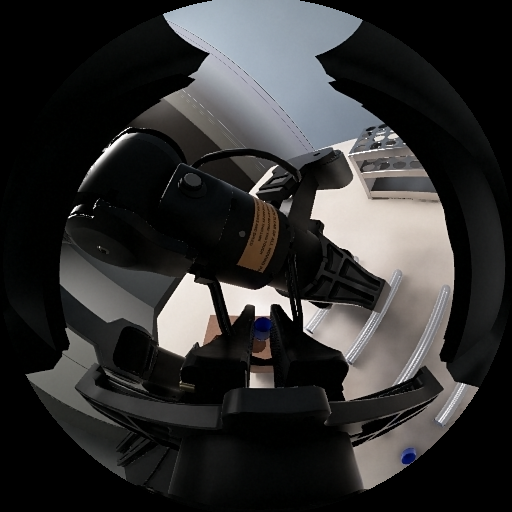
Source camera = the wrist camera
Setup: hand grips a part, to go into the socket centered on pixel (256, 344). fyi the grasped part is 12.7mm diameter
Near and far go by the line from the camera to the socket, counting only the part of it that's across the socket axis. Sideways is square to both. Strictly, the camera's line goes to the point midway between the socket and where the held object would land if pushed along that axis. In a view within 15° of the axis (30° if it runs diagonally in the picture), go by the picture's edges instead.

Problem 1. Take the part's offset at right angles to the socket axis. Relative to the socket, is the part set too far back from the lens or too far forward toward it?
Too far forward toward the lens, 11.5 mm.
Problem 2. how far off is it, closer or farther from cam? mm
closer, 11.5 mm
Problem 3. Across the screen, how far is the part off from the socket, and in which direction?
7.8 mm to the right
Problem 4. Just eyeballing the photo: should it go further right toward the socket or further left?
It should go further left.
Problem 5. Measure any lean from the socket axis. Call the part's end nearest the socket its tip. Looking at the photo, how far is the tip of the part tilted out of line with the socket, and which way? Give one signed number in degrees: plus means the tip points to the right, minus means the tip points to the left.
-14.5°
